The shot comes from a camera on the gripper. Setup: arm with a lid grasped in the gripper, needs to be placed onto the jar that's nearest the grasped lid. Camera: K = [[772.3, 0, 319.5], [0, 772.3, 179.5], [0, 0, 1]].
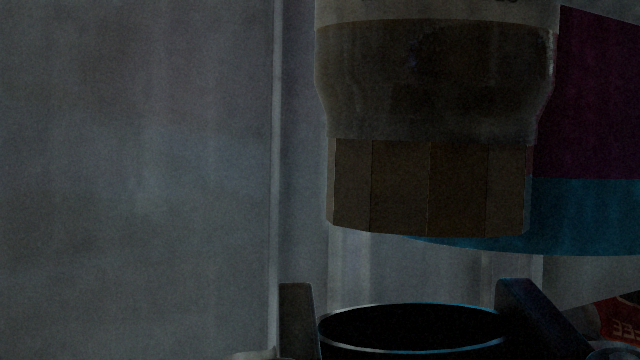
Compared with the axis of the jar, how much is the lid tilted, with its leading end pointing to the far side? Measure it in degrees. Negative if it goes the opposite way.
1
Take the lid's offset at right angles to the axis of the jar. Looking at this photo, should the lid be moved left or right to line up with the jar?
It should be moved right.
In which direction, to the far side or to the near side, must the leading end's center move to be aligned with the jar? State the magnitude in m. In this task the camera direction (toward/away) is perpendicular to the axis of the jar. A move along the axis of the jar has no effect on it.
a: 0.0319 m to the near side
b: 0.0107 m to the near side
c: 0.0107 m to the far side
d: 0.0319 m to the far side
b
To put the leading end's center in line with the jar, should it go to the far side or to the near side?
near side
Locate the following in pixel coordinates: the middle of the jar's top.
(426,224)
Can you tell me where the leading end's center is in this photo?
(412,324)
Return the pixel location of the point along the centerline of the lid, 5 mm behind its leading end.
(413,348)
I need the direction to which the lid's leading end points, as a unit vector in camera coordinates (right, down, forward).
[-0.04, -1.00, -0.06]
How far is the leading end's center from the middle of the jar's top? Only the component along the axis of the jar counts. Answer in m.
0.0221 m
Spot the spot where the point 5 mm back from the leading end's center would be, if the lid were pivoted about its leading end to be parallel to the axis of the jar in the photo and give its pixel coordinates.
(411,348)
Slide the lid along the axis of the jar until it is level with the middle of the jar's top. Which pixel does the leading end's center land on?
(417,217)
